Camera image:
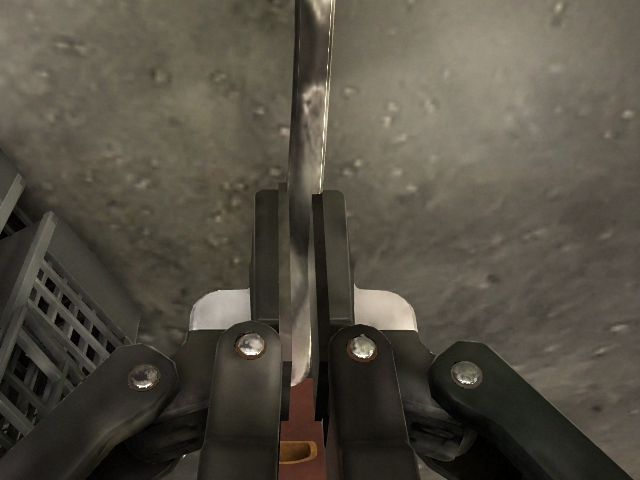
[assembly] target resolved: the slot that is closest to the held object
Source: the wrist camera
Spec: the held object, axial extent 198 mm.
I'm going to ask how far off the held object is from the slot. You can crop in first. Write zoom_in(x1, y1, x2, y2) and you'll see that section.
zoom_in(120, 180, 420, 480)
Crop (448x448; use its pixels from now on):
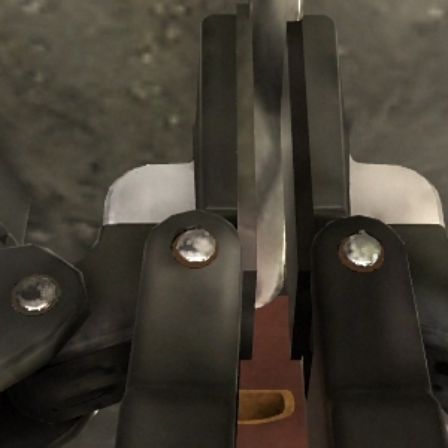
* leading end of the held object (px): (252, 304)
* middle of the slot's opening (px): (244, 406)
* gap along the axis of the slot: 29.7 mm
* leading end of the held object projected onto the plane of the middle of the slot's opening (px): (246, 400)

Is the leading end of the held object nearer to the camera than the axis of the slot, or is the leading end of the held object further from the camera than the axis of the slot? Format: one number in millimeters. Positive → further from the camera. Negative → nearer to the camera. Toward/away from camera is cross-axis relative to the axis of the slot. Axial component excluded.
1.6

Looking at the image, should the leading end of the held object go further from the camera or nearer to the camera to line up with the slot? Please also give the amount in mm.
1.6 mm nearer

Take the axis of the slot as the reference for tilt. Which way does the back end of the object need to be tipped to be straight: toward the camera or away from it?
The back end needs to be tipped away from the camera.
